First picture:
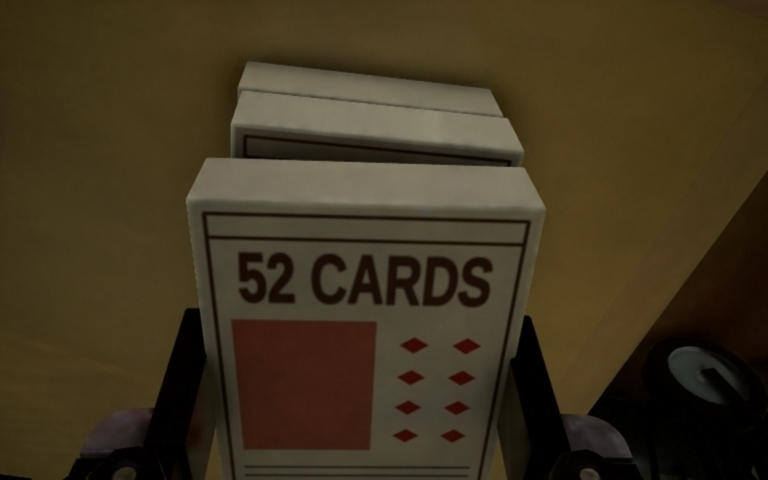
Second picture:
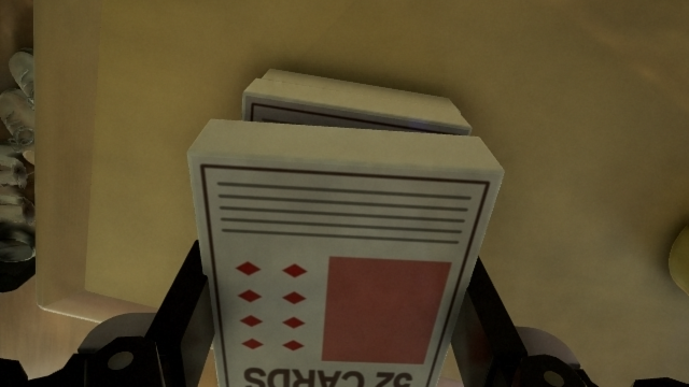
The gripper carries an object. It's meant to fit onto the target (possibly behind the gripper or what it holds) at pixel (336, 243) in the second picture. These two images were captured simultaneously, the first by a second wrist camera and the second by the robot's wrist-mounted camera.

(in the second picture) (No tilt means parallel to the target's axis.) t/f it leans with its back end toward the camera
false

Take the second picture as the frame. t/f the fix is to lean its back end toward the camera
true

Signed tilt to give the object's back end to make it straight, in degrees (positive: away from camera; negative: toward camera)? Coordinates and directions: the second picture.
-4°

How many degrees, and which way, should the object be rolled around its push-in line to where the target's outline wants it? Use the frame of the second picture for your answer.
5° clockwise.

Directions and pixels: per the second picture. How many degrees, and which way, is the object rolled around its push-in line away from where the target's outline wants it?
5° counterclockwise.

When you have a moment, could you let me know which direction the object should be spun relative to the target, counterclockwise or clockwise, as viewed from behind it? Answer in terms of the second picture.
Clockwise
